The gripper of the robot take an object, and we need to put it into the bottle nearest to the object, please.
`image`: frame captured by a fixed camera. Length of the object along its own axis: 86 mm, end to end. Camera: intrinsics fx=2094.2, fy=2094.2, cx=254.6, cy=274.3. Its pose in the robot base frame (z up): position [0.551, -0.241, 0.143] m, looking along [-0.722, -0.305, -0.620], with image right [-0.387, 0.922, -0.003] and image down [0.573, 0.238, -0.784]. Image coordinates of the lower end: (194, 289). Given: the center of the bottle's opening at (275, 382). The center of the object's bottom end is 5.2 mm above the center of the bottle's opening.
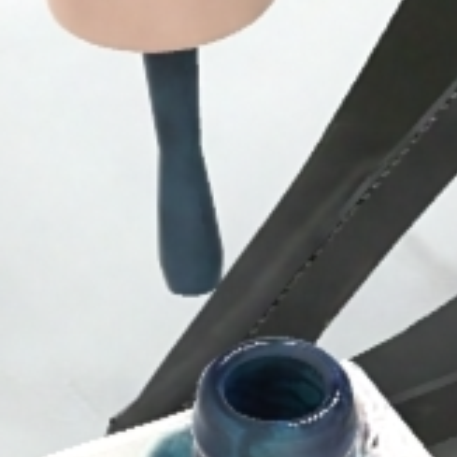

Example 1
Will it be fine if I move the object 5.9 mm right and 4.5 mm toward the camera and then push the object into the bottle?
No. Swing the object's upper end 3° right, pivoting on its lower end. Then make that move, and guide it straight in.
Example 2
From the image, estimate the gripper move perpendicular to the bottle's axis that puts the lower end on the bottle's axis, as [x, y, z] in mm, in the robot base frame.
[1.8, 7.2, 0.0]
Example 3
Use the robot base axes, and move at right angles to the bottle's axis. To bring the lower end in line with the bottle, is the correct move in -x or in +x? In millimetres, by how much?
+x, 1.8 mm
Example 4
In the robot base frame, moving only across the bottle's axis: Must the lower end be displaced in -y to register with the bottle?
No
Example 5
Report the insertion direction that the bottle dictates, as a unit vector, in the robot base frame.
[0.00, 0.00, -1.00]
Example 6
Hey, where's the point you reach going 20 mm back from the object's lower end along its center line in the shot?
(170, 56)
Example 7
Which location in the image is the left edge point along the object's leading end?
(163, 291)
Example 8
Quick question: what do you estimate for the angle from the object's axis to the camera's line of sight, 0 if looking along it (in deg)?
52°
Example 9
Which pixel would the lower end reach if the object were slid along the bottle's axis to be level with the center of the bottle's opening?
(195, 343)
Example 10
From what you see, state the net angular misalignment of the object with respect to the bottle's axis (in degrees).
4°
